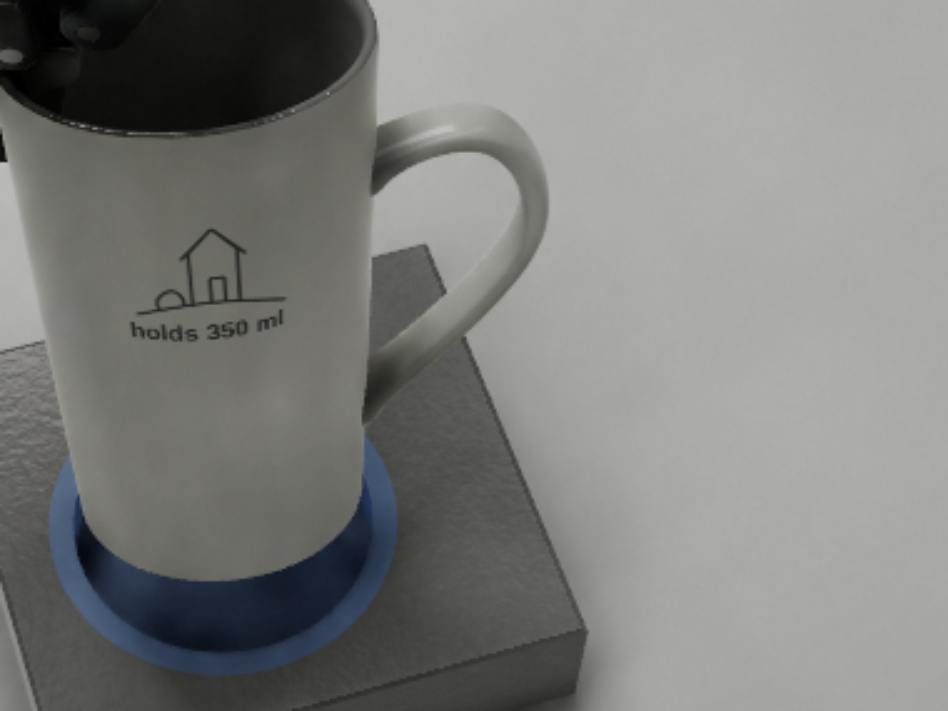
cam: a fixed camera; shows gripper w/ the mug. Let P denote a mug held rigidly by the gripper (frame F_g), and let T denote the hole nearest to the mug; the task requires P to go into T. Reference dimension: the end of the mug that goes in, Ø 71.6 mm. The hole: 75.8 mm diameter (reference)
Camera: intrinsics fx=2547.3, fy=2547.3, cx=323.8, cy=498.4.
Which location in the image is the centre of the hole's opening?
(223, 518)
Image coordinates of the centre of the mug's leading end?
(221, 489)
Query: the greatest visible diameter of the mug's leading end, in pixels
282 px
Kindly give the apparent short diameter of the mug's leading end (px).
178 px
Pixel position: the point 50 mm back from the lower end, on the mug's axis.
(207, 325)
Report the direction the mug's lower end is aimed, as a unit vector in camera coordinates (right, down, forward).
[0.04, 0.77, 0.64]
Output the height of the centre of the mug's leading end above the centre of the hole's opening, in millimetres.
15 mm
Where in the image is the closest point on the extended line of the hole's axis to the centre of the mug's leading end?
(221, 489)
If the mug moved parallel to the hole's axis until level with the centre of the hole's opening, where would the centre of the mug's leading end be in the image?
(223, 519)
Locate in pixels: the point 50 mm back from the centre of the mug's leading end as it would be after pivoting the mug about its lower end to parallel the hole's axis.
(216, 379)
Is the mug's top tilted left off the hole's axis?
yes
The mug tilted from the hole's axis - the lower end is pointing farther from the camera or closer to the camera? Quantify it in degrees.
closer, 20 deg
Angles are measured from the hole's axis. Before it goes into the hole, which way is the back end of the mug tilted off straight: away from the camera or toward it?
The back end is tilted 20° away from the camera.
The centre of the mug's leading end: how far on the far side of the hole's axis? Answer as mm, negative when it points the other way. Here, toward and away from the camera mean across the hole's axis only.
0
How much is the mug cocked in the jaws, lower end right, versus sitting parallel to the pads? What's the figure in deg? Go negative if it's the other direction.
-4
